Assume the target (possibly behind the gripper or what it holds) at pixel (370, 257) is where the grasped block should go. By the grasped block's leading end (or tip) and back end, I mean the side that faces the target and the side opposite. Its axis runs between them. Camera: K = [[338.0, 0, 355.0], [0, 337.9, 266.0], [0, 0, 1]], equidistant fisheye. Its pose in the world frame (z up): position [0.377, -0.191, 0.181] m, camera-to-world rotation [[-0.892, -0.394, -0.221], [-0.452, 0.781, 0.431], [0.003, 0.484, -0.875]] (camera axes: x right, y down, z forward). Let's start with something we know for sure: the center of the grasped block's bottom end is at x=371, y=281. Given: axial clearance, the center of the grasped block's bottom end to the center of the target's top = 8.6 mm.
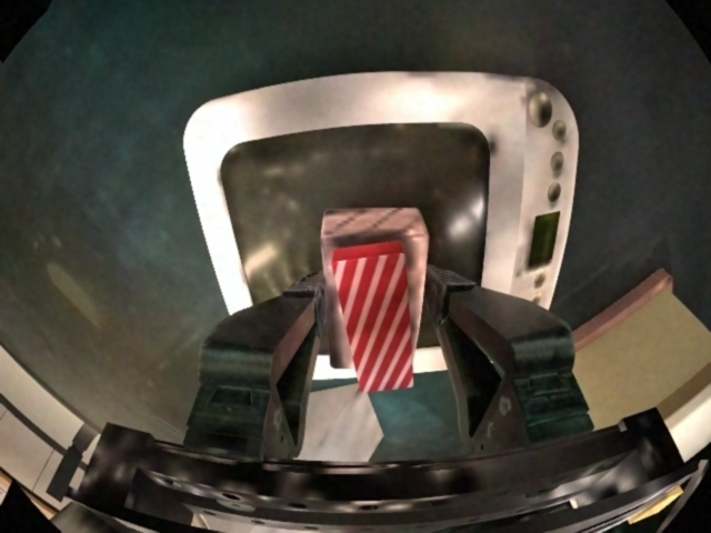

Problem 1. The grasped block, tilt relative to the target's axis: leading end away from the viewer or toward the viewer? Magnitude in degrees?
toward, 6°
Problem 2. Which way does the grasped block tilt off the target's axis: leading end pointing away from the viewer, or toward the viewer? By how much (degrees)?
toward, 6°
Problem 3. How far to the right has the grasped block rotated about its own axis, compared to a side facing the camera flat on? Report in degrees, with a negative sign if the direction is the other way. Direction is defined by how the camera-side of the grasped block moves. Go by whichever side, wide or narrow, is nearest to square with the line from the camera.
5
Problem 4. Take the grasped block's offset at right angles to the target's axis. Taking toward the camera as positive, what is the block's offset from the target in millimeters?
-7.3 mm
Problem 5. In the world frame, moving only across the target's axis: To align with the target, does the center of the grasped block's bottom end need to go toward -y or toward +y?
-y
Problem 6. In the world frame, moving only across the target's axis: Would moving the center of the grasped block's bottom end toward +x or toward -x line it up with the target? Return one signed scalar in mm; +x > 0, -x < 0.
3.6
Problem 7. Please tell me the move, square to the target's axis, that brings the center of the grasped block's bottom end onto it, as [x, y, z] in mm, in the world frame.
[3.6, -6.3, 0.0]
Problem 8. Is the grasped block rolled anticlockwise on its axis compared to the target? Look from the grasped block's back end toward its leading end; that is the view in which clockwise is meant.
no
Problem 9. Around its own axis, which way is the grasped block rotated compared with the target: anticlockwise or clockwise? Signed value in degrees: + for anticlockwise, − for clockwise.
-5
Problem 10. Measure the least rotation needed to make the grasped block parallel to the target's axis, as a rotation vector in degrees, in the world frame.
[5, 3, 0]
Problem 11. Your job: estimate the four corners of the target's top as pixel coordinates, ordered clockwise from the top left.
x=173, y=105, x=536, y=75, x=501, y=363, x=254, y=381
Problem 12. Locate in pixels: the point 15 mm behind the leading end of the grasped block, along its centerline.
x=373, y=304
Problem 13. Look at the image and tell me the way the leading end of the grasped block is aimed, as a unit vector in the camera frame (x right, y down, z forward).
[-0.01, -0.57, 0.82]
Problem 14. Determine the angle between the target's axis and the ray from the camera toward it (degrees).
27°
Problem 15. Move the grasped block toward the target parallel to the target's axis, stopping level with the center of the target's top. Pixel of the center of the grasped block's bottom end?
x=370, y=271
